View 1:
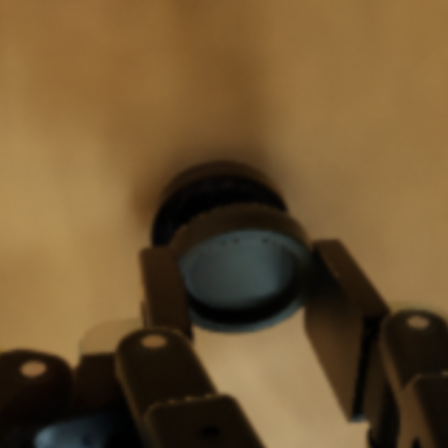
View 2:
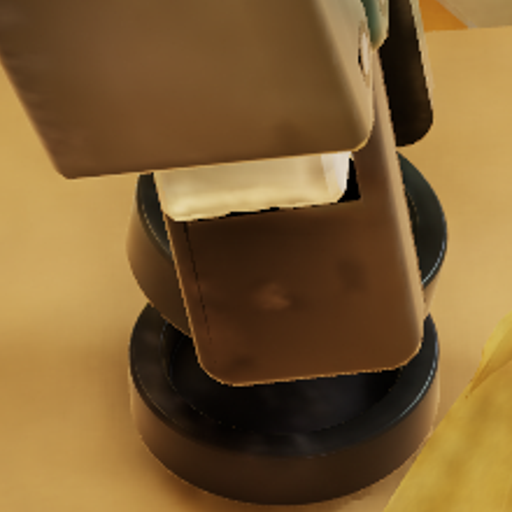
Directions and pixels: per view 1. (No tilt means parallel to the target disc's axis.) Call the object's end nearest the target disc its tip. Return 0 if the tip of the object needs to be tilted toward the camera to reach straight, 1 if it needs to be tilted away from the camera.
1
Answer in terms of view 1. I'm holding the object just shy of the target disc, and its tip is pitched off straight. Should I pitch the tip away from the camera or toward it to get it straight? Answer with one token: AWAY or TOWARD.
AWAY
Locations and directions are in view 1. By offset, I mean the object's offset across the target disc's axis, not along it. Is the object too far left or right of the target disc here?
right
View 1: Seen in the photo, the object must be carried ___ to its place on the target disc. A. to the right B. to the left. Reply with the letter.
B
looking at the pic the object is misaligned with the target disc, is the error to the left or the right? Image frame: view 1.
to the right
